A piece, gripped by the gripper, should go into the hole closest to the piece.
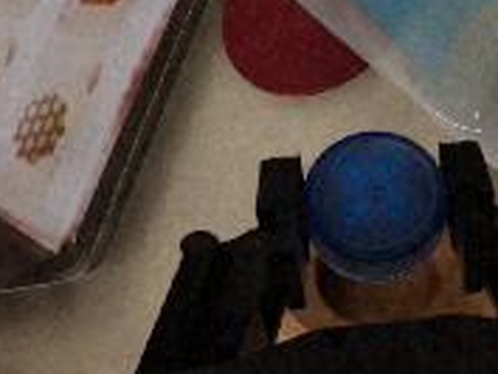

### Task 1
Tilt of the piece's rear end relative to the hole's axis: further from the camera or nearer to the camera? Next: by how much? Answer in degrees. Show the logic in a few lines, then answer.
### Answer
If it were straight, the piece would be seen about 27° from end-on
It's seen about 20° from end-on
Its rear end leans 27 - 20 = 7° nearer to the camera, so its leading end points further from the camera
=> 7 degrees nearer

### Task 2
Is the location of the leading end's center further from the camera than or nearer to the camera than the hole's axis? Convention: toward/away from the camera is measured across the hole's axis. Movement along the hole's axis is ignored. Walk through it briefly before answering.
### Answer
Leading end at (375, 218), hole at (378, 269)
Gap along the axis ≈ 25.1 mm
Pushed straight in, it lands at (377, 262)
Its miss has a component of 7.4 px further from the camera
Scale that way ≈ 3.49 px/mm
Offset = 7.4 / 3.49 = 2.1 mm
=> Further
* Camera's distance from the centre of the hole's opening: 21.1 cm
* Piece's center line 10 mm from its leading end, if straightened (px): (375, 198)
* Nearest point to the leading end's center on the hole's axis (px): (376, 226)
